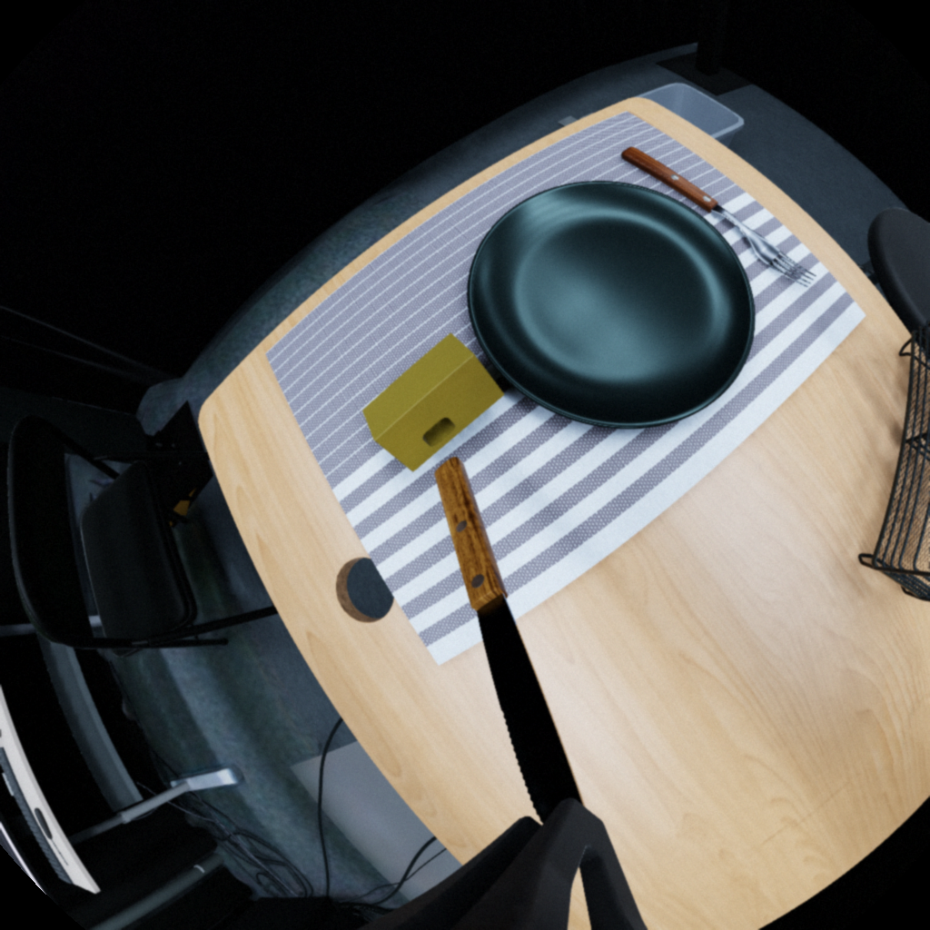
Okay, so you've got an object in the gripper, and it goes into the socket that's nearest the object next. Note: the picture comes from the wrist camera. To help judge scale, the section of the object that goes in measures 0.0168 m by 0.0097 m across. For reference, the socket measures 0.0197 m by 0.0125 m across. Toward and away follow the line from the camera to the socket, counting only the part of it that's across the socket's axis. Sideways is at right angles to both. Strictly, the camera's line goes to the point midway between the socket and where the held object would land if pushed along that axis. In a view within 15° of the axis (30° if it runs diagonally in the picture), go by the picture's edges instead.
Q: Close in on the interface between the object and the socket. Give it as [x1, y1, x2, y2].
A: [380, 410, 550, 580]
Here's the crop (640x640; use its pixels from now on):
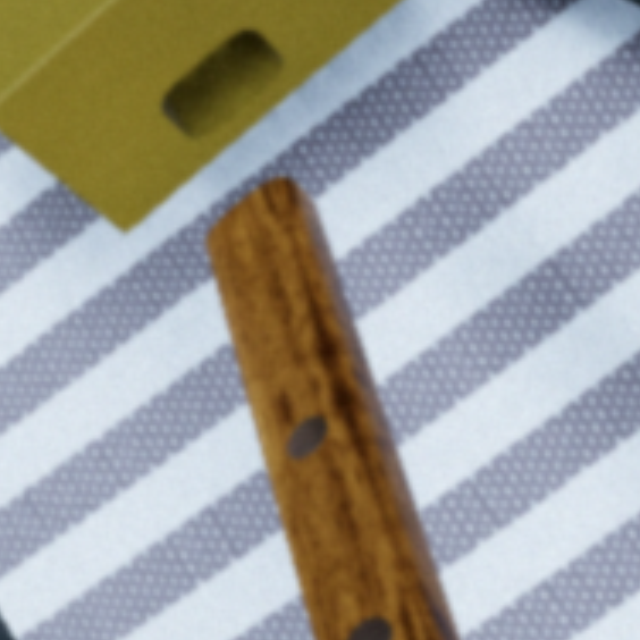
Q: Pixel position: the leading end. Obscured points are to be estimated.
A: (257, 214)
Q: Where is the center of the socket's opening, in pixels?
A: (222, 84)
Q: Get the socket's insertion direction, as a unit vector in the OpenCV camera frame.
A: [-0.38, -0.59, 0.71]
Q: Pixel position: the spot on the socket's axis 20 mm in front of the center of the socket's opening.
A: (268, 156)
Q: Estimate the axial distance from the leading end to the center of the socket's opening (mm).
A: 21.7
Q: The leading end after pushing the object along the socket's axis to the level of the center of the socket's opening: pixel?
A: (208, 133)
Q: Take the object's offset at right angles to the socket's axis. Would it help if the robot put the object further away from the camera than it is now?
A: No
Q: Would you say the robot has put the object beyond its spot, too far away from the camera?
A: Yes
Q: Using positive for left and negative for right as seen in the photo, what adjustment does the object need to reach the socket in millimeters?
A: -5.9 mm
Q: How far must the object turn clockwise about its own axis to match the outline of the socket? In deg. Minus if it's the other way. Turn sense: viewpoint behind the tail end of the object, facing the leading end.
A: 2
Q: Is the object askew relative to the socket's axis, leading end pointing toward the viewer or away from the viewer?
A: away
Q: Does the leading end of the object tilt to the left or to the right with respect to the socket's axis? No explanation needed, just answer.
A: right
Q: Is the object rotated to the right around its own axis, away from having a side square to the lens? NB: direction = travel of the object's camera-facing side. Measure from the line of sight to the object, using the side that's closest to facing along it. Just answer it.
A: no
